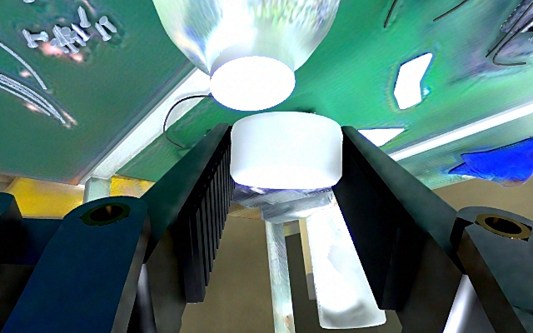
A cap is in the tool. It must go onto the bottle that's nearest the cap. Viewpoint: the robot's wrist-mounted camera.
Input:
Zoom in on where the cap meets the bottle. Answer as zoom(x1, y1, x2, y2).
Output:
zoom(180, 0, 420, 240)
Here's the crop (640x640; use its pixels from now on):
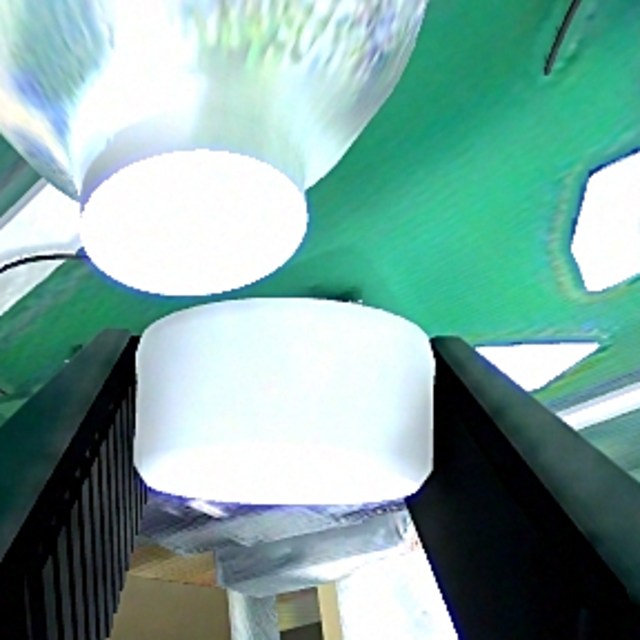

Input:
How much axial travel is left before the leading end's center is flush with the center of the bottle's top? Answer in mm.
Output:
19 mm

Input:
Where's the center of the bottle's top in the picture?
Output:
(194, 231)

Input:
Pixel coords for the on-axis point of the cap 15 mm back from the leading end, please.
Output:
(281, 471)

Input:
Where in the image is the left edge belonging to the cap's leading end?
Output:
(139, 348)

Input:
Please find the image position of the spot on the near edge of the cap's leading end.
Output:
(281, 296)

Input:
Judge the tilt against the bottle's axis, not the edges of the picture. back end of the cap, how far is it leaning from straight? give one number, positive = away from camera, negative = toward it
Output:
+11°

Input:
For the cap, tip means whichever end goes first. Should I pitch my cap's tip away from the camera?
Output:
Yes.

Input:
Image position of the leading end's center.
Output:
(283, 350)

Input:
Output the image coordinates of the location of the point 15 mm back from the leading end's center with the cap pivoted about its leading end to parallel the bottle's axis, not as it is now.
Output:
(298, 464)

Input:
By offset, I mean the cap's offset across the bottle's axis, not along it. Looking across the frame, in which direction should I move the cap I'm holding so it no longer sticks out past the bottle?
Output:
To the left.

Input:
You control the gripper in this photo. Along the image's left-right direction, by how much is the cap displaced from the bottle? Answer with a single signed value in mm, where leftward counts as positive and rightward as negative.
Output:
-10 mm
